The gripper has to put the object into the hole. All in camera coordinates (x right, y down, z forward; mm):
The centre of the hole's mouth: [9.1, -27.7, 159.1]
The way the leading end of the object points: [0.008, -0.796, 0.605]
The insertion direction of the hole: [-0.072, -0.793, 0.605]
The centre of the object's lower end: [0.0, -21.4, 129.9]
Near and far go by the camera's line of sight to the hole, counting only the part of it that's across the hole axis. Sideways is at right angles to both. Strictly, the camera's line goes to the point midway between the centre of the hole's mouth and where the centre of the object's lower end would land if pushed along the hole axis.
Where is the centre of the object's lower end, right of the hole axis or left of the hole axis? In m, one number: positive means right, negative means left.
-0.0083
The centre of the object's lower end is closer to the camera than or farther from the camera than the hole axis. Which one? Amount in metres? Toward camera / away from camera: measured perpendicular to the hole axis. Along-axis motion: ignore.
closer, 0.0205 m
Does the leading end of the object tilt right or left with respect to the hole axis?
right
